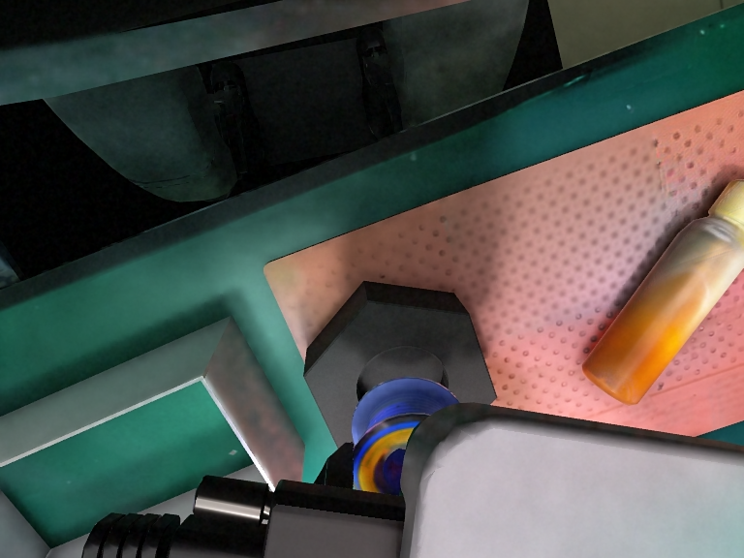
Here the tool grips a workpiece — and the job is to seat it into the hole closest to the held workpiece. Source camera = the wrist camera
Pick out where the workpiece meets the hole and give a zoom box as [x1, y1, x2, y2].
[220, 220, 520, 520]
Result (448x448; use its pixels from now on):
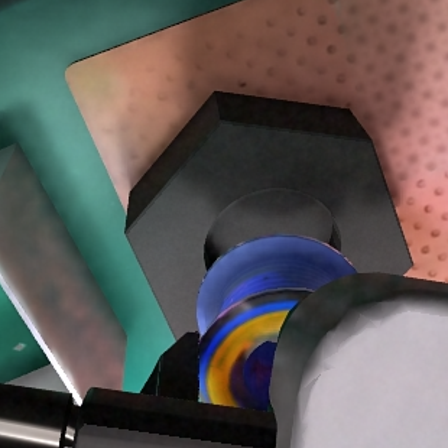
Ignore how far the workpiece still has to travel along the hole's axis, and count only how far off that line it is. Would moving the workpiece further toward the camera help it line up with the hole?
No
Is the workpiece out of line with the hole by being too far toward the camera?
Yes
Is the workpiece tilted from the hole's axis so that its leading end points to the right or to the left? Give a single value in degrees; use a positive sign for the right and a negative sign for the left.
7
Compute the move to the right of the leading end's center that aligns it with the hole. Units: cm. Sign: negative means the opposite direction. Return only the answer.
0.18
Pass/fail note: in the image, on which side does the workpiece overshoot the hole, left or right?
Left
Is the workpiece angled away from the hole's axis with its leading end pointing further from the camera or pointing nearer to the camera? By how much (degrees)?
2° further
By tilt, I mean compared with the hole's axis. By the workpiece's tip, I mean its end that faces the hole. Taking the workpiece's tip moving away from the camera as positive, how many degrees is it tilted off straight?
2°
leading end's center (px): [281, 308]
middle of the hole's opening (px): [273, 250]
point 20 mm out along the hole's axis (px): [282, 285]
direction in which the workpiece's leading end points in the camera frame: [0.04, -0.29, 0.96]
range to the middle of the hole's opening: 23.4 cm
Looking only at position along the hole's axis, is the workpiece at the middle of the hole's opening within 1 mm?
no
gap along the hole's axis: 4.38 cm
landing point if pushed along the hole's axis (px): [260, 226]
